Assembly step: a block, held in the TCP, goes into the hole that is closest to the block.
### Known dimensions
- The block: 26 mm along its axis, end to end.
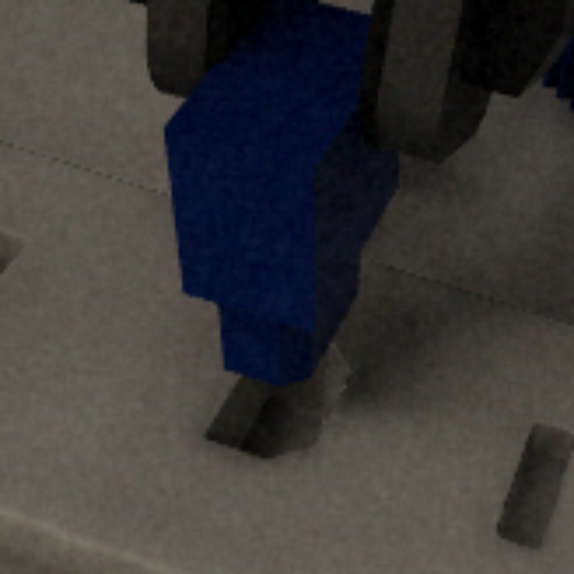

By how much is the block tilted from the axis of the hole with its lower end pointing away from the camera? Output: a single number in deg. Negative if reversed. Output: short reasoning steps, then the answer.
If it were straight, the block would be seen about 48° from end-on
It's seen about 47° from end-on
Its top leans 48 - 47 = 1° nearer to the camera, so its lower end points further from the camera
Final answer: 1

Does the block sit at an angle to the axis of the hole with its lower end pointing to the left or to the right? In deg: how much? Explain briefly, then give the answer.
Lower end at [296, 323]
20 mm back along its center line: [293, 142]
If it were straight, that would be at [313, 139]
The difference has a component of 18.8 px to the left
At about 12.22 px/mm, that's 18.8 / 12.22 = 1.5 mm
Its top leans asin(1.5 / 20) = 4° that way, so its lower end points to the right
Final answer: right, 4°

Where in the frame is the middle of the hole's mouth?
[285, 391]

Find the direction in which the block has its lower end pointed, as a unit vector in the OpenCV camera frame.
[-0.06, 0.58, 0.82]

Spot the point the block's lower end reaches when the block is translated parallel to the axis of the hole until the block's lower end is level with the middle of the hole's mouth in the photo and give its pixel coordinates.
[291, 388]
